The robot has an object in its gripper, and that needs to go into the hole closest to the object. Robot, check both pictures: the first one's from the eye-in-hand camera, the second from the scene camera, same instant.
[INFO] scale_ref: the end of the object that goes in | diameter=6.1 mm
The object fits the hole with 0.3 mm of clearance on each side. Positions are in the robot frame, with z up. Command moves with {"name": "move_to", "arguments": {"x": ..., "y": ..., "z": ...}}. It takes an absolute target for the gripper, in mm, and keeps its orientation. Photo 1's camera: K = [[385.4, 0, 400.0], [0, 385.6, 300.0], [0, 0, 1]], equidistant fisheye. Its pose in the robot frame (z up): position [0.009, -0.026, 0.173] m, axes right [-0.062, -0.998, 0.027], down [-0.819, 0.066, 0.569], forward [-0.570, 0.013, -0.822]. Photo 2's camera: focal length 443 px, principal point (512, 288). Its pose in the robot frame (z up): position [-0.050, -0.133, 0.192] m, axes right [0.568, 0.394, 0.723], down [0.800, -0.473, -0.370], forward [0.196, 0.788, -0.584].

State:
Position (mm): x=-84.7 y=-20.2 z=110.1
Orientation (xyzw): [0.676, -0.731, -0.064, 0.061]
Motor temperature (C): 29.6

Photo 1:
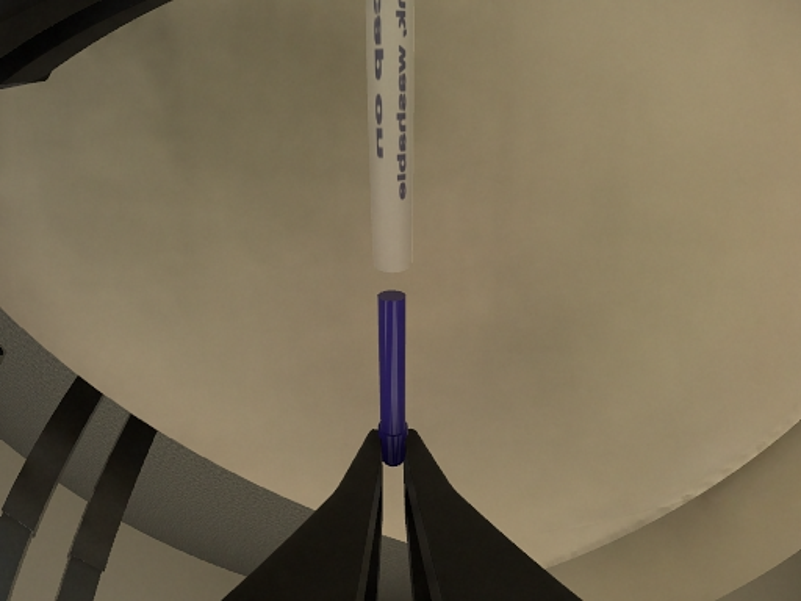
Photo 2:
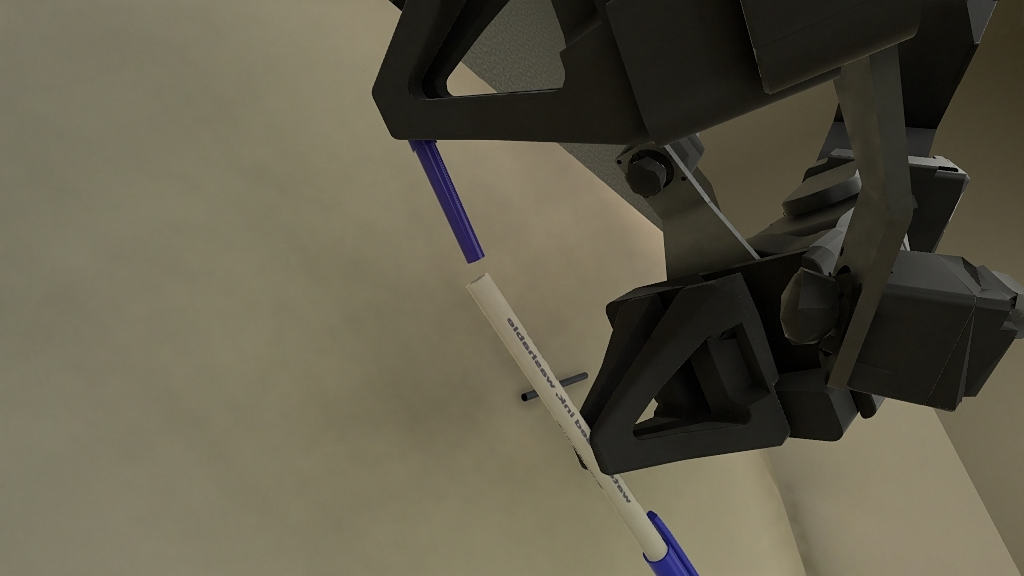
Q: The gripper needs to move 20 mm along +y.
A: {"name": "move_to", "arguments": {"x": -84.7, "y": -0.2, "z": 110.1}}

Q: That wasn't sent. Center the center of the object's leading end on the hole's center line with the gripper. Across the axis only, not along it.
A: {"name": "move_to", "arguments": {"x": -84.8, "y": -20.6, "z": 106.2}}
